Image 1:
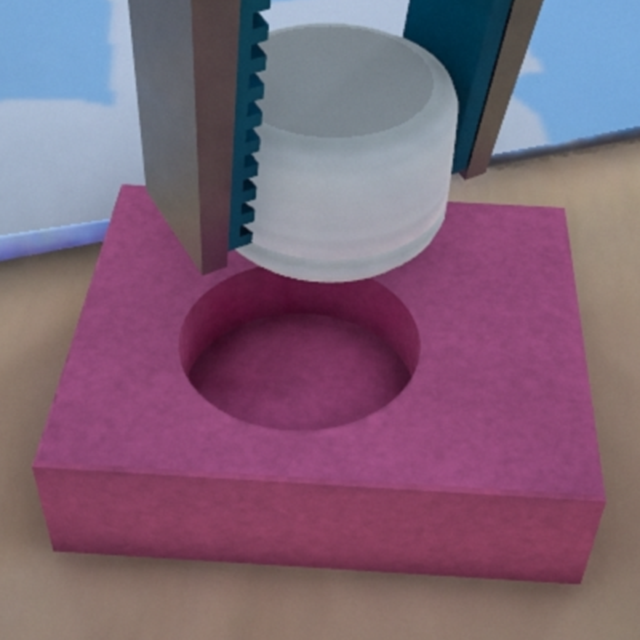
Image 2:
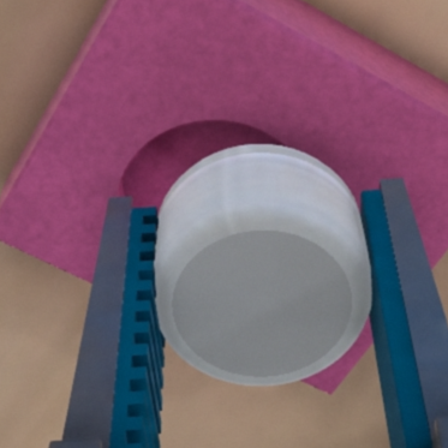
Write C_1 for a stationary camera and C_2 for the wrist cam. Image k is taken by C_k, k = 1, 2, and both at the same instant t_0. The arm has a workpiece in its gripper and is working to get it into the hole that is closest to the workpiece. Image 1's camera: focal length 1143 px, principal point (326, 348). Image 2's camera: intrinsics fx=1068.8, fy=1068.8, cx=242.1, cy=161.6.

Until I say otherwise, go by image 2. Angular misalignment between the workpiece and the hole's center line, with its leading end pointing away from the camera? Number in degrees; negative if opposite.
-0.6

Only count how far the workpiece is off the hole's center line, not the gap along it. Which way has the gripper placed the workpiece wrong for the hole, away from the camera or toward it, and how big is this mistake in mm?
Toward the camera, 6 mm.

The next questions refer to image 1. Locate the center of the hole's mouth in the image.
(299, 340)

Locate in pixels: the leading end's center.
(327, 213)

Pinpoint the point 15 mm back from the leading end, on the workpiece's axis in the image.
(329, 123)

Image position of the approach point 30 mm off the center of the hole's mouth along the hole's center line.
(300, 170)

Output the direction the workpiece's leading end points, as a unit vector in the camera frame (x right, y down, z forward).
[-0.02, 0.70, 0.71]

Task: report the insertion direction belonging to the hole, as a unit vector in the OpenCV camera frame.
[-0.02, 0.71, 0.70]

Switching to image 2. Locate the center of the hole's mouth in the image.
(214, 208)

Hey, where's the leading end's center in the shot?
(258, 226)

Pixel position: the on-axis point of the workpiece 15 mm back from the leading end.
(260, 279)

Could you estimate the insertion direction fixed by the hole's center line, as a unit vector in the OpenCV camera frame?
[-0.01, -0.47, 0.88]

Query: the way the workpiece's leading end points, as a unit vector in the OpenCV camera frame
[-0.01, -0.48, 0.88]

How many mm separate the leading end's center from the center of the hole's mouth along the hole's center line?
16 mm

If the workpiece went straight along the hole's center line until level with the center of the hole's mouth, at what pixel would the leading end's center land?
(256, 177)

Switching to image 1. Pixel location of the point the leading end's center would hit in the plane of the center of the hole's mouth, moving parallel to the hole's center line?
(325, 299)

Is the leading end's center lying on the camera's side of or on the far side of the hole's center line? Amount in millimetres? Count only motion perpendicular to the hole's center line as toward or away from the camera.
9 mm to the far side

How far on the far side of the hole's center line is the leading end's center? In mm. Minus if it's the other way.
9
